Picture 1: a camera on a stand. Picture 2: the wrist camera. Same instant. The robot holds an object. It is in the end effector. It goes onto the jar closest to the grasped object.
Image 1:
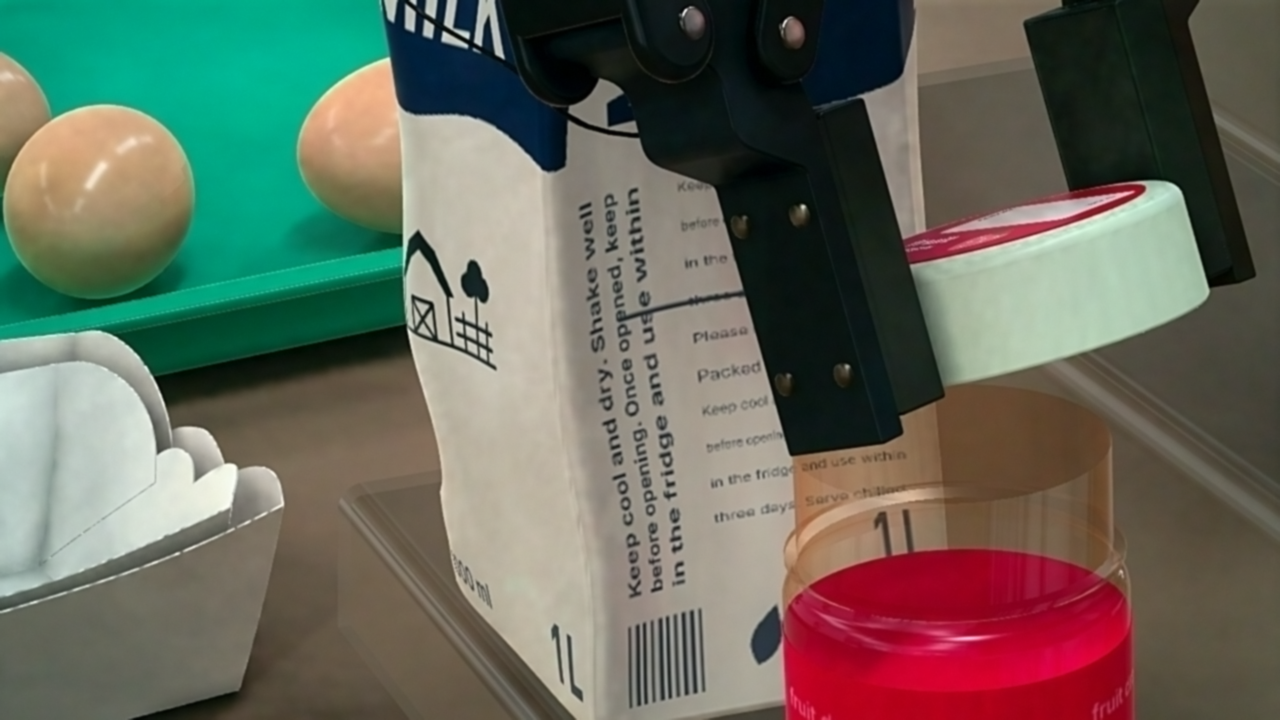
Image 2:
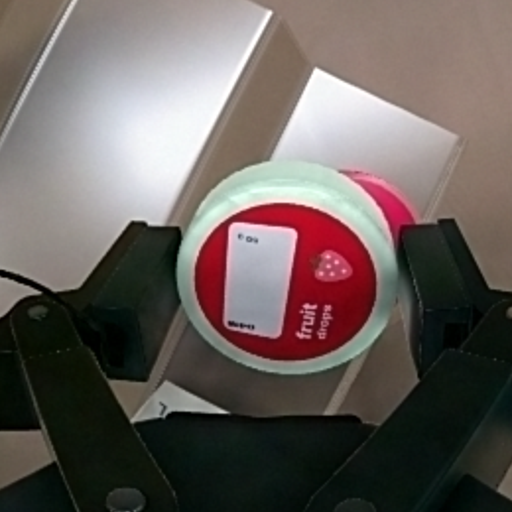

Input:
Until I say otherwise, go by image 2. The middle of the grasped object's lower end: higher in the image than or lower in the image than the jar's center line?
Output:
Higher
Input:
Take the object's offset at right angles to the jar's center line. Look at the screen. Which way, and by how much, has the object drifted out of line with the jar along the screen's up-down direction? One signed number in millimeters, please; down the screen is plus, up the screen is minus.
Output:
-1.8 mm
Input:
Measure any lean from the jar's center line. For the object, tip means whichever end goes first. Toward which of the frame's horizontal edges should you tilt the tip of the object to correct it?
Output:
Toward the bottom edge
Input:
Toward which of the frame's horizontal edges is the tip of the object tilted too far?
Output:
Toward the top edge
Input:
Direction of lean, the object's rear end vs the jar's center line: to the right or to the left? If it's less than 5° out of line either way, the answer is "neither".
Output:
neither
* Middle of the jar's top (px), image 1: (951, 440)
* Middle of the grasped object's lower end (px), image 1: (1030, 341)
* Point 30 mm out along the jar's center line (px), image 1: (943, 250)
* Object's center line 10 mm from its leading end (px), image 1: (1012, 277)
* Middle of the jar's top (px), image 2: (349, 258)
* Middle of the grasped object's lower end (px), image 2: (290, 257)
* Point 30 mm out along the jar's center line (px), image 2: (357, 274)
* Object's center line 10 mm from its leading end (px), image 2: (287, 273)
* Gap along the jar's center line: 10.9 mm
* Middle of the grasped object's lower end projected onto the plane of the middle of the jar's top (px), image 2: (291, 252)
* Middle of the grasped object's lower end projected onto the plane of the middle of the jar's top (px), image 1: (1032, 409)
